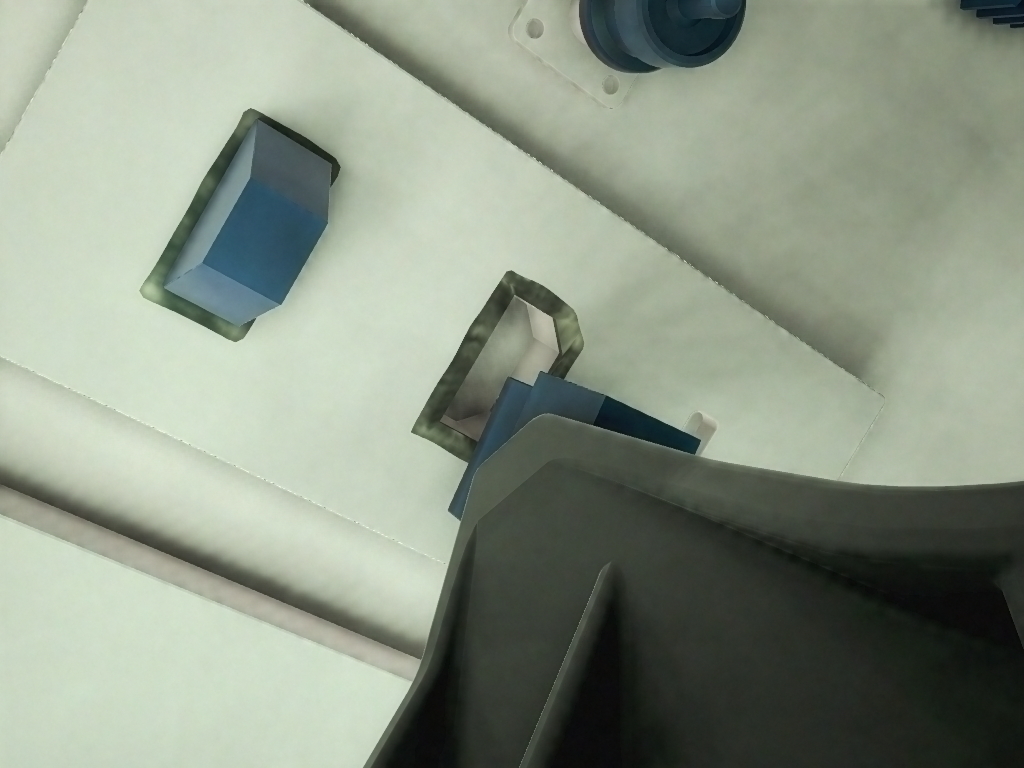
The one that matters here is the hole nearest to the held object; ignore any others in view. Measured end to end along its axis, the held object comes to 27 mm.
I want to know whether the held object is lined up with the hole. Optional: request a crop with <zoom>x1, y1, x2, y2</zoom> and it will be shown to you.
<zoom>110, 210, 620, 720</zoom>
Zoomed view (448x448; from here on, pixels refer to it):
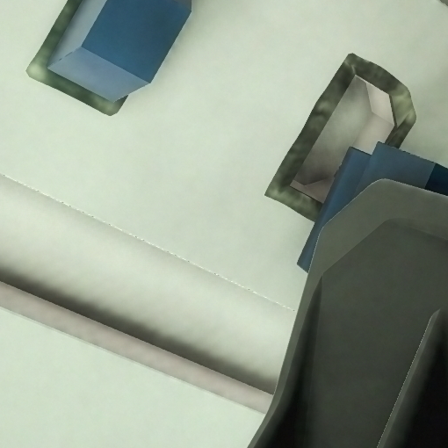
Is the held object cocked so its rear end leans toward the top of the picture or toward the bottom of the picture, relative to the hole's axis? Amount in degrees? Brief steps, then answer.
Leading end at (350, 216)
10 mm back along its center line: (379, 233)
If it were straight, that would be at (376, 240)
The difference has a component of 6.6 px toward the top of the picture
At about 7.4 px/mm, that's 6.6 / 7.4 = 0.9 mm
Its rear end leans asin(0.9 / 10) = 5° that way, so its leading end points toward the bottom of the picture
So: 5° up
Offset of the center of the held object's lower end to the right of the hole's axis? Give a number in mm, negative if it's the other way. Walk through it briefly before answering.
Leading end at (350, 216), hole at (350, 146)
Gap along the axis ≈ 8.5 mm
Pushed straight in, it lands at (330, 198)
Its miss has a component of 20.0 px to the left
Scale that way ≈ 6.6 px/mm
Offset = 20.0 / 6.6 = 3.0 mm
So: -3.0
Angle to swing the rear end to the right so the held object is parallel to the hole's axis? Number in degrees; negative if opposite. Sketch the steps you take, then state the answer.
Leading end at (350, 216)
10 mm back along its center line: (379, 233)
If it were straight, that would be at (376, 240)
The difference has a component of 2.8 px to the right
At about 7.38 px/mm, that's 2.8 / 7.38 = 0.4 mm
Its rear end leans asin(0.4 / 10) = 2° that way, so its leading end points to the left
So: -2
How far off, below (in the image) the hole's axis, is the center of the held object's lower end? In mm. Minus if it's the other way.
7.5
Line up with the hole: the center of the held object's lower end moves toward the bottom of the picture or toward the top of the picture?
up
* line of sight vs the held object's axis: 26°
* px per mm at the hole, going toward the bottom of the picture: 6.7
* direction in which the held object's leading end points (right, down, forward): [-0.38, -0.16, 0.91]
